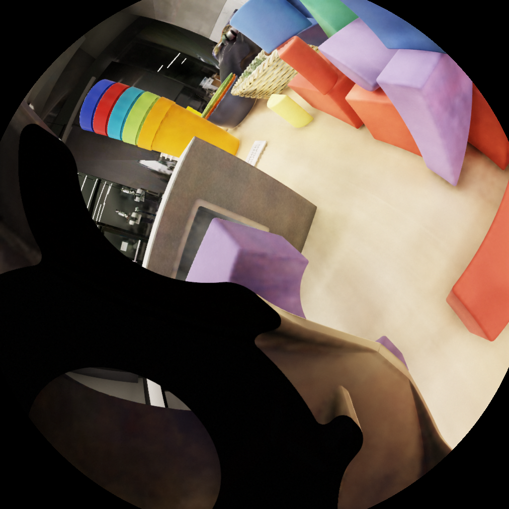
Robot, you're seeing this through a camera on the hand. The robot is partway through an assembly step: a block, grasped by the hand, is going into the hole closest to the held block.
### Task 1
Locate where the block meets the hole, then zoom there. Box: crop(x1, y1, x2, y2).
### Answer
crop(120, 130, 320, 330)
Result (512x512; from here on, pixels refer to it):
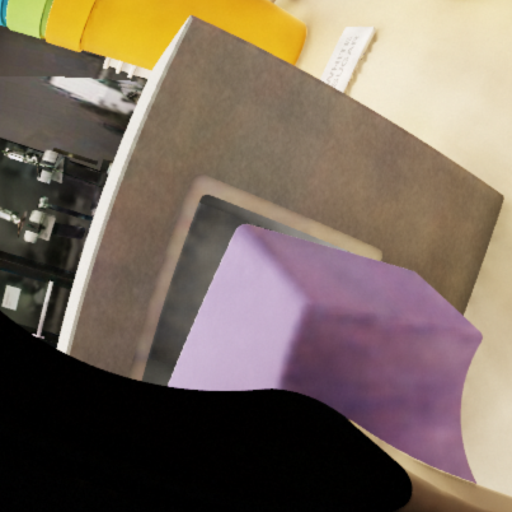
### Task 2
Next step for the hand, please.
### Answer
Tilt the block's rear end 3.8° left and 23.3° up in the image, pivoting on its leading end. Twist it 3.6° clockwise, as seen from its rear end. Shift the block 1.1 mm right and 1.1 mm down in the image. Then push it straight in.
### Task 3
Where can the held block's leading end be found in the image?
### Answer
(281, 352)
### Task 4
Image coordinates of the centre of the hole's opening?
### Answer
(256, 332)
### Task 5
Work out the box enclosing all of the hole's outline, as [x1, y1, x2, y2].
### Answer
[132, 192, 370, 442]
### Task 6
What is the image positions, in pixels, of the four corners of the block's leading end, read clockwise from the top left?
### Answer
(237, 217), (415, 268), (310, 431), (144, 438)
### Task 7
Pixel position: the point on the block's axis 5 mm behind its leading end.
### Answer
(296, 372)
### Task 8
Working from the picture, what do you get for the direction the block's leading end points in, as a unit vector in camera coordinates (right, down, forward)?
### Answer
[-0.52, -0.60, 0.61]
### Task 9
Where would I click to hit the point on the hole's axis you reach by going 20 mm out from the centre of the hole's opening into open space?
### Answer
(301, 367)
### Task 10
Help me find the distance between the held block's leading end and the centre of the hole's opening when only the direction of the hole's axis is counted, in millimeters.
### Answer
15.0 mm
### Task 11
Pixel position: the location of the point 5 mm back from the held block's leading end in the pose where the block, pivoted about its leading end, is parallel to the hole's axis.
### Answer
(294, 362)
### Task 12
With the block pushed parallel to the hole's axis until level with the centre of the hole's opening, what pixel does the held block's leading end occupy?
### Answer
(250, 327)
